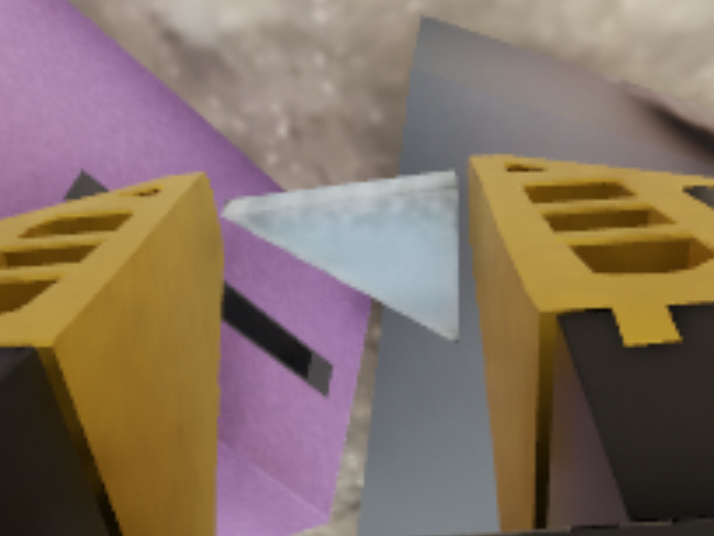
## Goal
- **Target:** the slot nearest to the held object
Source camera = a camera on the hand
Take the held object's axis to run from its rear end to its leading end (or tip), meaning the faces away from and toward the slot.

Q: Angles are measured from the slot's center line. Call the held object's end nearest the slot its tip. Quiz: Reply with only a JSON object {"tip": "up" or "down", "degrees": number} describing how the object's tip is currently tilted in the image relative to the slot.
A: {"tip": "down", "degrees": 10.4}

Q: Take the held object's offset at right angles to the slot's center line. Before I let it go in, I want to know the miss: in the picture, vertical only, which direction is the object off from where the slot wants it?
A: Down

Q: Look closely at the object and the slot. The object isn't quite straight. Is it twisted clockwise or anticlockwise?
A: anticlockwise
